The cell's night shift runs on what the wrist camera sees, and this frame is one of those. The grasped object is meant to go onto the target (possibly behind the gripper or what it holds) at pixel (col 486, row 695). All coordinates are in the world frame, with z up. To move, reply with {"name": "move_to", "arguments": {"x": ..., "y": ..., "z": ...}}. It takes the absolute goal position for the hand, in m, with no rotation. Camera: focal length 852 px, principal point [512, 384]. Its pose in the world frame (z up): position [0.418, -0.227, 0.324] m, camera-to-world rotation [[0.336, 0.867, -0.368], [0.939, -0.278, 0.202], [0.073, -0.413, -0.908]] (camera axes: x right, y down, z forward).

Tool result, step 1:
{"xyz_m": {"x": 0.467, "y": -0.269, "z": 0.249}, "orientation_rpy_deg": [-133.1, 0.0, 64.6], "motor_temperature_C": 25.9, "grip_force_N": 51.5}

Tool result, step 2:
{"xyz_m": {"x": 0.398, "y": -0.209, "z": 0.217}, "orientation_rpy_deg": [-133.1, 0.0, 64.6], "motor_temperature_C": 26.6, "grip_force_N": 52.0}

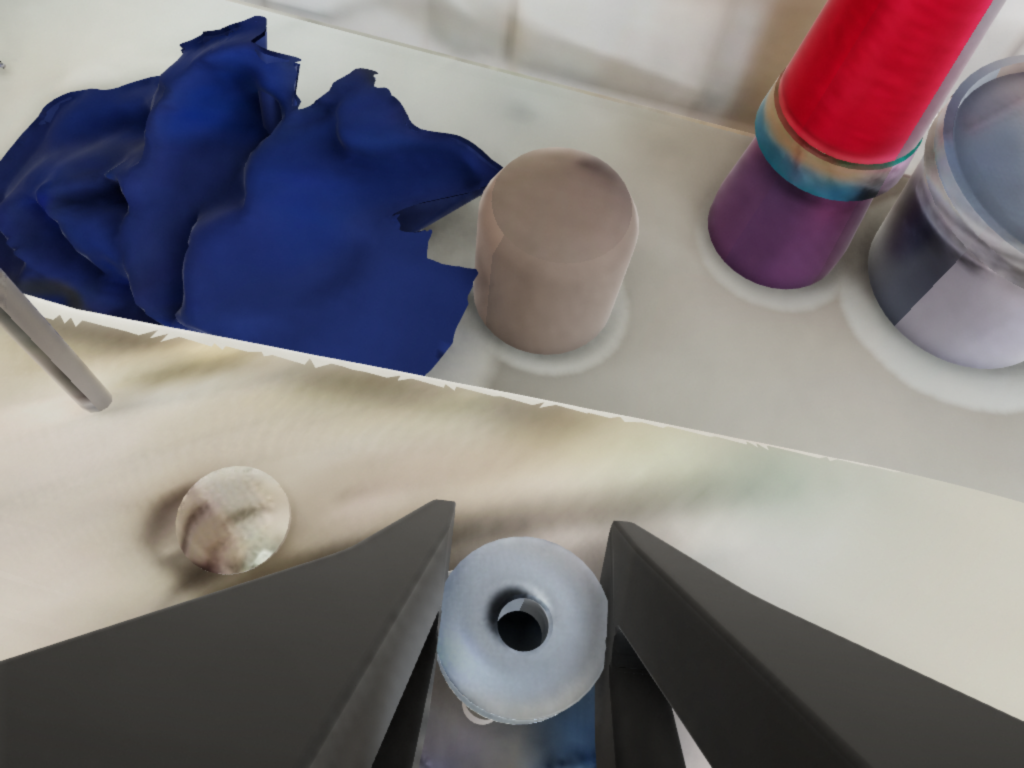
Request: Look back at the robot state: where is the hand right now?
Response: {"x": 0.398, "y": -0.209, "z": 0.217}
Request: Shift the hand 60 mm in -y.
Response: {"name": "move_to", "arguments": {"x": 0.398, "y": -0.269, "z": 0.217}}
